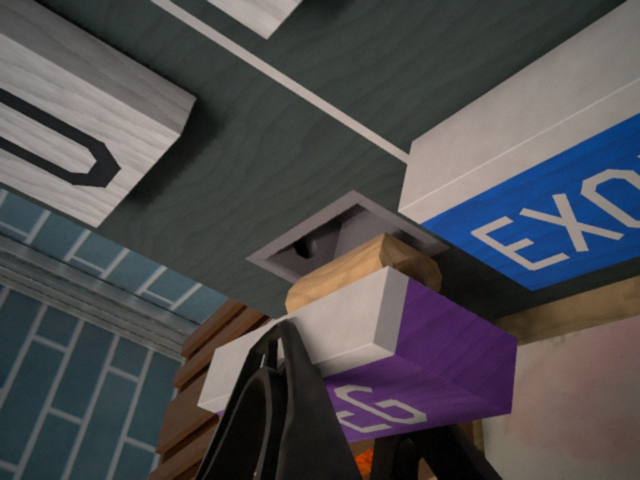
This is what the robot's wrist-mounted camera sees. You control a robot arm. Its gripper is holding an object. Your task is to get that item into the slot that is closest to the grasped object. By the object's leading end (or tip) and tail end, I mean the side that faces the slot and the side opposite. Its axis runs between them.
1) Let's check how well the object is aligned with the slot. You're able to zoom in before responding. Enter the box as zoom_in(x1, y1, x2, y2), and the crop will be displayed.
zoom_in(180, 110, 550, 480)
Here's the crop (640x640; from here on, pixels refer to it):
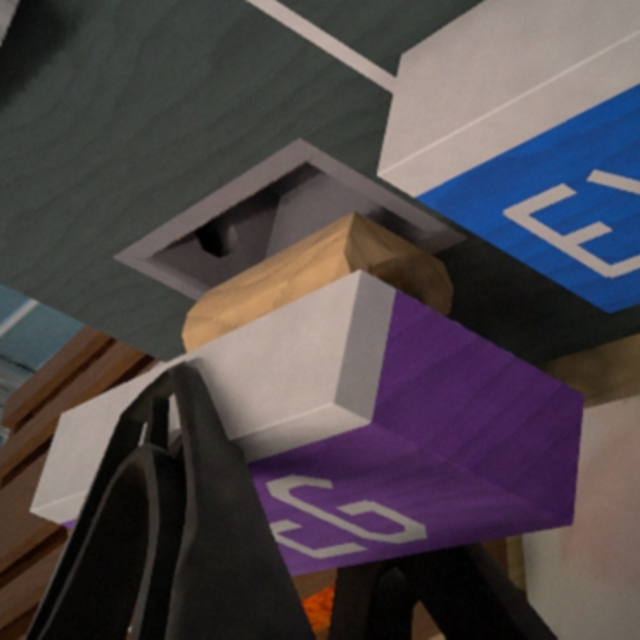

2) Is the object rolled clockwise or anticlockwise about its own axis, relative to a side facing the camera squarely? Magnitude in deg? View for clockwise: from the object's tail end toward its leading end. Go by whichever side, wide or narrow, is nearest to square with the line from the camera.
31° clockwise

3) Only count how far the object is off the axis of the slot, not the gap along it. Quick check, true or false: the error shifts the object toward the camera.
False

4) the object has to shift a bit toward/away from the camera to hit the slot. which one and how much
toward, 1.7 mm

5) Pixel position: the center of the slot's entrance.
(275, 248)

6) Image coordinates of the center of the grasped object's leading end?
(316, 277)

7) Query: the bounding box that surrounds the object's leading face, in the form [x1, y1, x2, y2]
[201, 206, 449, 335]

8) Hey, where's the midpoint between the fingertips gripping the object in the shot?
(271, 455)

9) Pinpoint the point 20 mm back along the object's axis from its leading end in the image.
(288, 404)

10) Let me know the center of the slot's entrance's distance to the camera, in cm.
17.4 cm

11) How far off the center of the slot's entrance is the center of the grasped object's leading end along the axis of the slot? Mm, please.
2.2 mm

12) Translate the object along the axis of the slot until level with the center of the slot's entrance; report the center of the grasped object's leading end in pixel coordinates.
(319, 264)

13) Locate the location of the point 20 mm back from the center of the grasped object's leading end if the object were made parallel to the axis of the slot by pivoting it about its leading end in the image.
(288, 405)

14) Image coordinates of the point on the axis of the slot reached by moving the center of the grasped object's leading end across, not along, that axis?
(272, 261)
